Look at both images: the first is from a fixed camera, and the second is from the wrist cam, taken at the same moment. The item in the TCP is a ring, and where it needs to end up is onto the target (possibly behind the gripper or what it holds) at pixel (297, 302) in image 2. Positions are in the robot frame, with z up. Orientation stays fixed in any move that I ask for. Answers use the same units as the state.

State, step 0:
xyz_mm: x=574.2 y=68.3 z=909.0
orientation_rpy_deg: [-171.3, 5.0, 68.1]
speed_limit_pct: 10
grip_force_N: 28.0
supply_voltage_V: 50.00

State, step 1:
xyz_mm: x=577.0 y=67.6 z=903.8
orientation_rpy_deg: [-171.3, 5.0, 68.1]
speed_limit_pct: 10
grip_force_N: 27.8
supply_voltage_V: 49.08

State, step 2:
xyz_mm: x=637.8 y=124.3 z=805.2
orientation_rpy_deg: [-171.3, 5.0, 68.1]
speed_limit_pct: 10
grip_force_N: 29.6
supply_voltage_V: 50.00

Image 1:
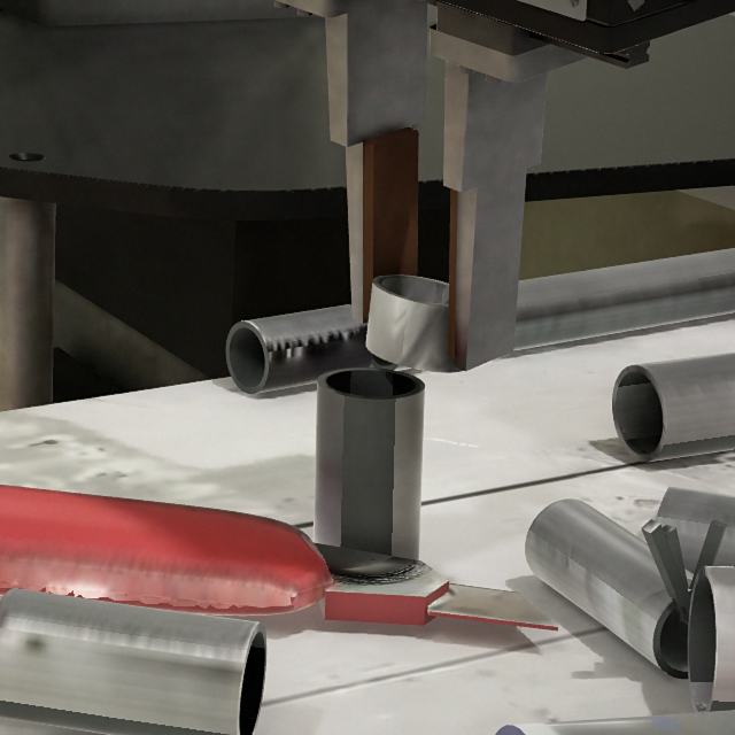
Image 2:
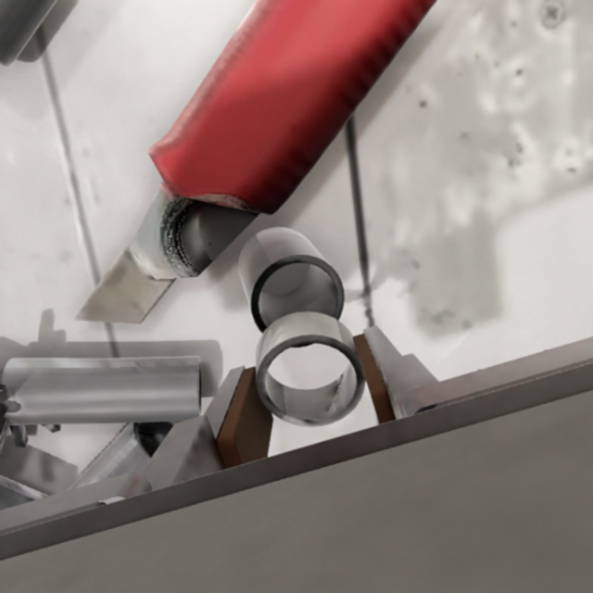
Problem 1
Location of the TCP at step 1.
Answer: x=577.0 y=67.6 z=903.8
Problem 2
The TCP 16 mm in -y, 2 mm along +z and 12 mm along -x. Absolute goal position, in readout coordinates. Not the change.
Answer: x=625.8 y=108.3 z=807.2
